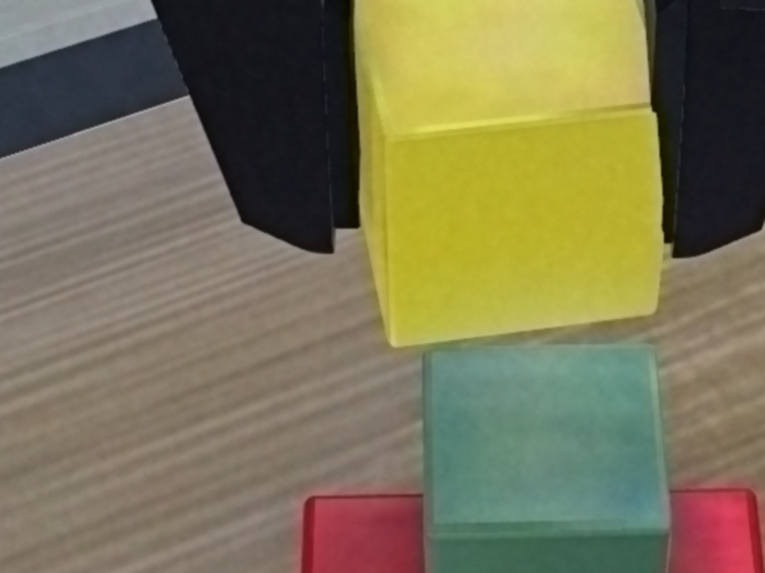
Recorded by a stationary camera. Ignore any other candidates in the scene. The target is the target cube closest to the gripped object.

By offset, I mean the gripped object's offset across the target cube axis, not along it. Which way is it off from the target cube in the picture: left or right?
Left
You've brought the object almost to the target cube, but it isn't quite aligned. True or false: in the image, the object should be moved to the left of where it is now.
False
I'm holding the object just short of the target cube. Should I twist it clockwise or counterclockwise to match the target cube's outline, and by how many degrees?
Clockwise, 9 degrees.
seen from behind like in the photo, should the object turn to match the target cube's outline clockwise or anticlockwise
clockwise
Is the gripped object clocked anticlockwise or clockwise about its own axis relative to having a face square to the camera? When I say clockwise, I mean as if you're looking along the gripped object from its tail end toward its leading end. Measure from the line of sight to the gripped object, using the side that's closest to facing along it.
Anticlockwise
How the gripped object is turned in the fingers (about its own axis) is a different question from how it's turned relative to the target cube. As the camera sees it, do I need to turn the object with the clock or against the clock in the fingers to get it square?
with
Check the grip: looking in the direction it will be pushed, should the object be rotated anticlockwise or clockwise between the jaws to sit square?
It should be rotated clockwise between the jaws.
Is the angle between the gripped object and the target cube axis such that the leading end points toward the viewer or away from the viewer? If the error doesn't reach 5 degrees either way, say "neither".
neither
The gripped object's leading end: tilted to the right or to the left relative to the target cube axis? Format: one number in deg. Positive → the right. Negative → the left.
-1
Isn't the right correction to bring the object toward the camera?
Yes
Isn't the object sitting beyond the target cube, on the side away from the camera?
Yes
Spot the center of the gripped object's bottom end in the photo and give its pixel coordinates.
(499,235)
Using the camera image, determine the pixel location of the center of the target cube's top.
(544,432)
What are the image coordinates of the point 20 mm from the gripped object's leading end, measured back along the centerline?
(502,99)
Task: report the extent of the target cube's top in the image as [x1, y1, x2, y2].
[421, 338, 674, 535]
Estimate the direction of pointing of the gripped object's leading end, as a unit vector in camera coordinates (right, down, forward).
[-0.09, 0.61, 0.79]
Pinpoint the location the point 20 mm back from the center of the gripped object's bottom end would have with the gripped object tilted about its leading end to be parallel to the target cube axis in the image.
(499,100)
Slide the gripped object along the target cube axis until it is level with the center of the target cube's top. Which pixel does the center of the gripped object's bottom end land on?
(499,426)
